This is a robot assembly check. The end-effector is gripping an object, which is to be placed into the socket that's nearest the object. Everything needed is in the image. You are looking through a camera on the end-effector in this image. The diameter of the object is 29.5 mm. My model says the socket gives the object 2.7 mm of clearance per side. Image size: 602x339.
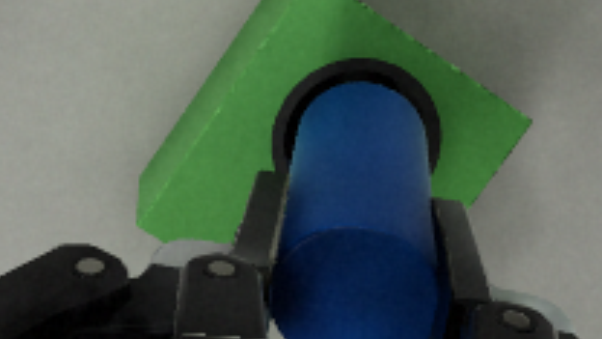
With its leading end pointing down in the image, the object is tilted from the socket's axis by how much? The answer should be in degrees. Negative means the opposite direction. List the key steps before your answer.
Leading end at (361, 139)
50 mm back along its center line: (354, 264)
If it were straight, that would be at (424, 224)
The difference has a component of 43.2 px down in the image
At about 5.3 px/mm, that's 43.2 / 5.3 = 8.2 mm
Its tail end leans asin(8.2 / 50) = 9° that way, so its leading end points up in the image
Answer: -9
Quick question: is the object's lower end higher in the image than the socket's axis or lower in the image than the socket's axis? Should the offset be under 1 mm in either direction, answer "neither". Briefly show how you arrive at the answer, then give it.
Leading end at (361, 139), socket at (356, 142)
Gap along the axis ≈ 4.3 mm
Pushed straight in, it lands at (357, 133)
Its miss has a component of 8.6 px up in the image
Scale that way ≈ 4.06 px/mm
Offset = 8.6 / 4.06 = 2.1 mm
Answer: Higher
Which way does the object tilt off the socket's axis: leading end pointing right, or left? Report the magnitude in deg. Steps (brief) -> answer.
Leading end at (361, 139)
50 mm back along its center line: (354, 264)
If it were straight, that would be at (424, 224)
The difference has a component of 65.5 px left
At about 5.52 px/mm, that's 65.5 / 5.52 = 11.9 mm
Its tail end leans asin(11.9 / 50) = 14° that way, so its leading end points right
Answer: Right, 14°
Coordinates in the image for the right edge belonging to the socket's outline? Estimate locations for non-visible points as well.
(429, 140)
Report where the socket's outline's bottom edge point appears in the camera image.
(355, 212)
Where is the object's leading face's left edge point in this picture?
(297, 134)
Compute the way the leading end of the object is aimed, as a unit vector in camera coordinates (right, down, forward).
[0.15, -0.33, 0.93]
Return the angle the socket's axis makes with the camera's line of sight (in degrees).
22°
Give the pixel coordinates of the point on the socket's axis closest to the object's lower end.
(361, 148)
